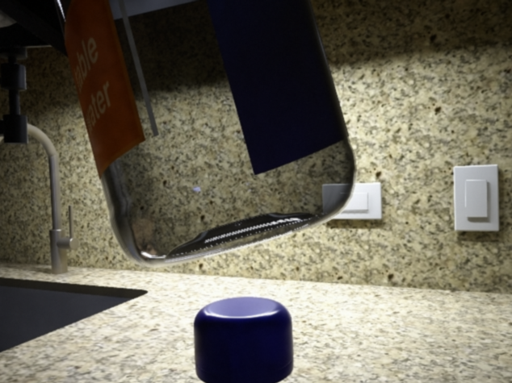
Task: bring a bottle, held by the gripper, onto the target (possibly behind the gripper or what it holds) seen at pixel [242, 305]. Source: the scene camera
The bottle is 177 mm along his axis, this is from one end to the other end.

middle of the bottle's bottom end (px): (242, 242)
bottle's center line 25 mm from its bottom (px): (219, 155)
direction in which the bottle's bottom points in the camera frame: [0.26, 0.96, -0.05]
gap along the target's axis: 22 mm
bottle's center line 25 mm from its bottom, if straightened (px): (238, 151)

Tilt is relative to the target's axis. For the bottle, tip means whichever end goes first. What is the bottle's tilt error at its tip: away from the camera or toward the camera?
The tip is off by 5.4° toward the camera.

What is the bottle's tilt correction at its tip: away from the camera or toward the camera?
The tip needs 5.4° away from the camera.

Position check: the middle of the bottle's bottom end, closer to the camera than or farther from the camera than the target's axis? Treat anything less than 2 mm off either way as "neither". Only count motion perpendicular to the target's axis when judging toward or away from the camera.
closer

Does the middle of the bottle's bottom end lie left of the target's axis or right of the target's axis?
right
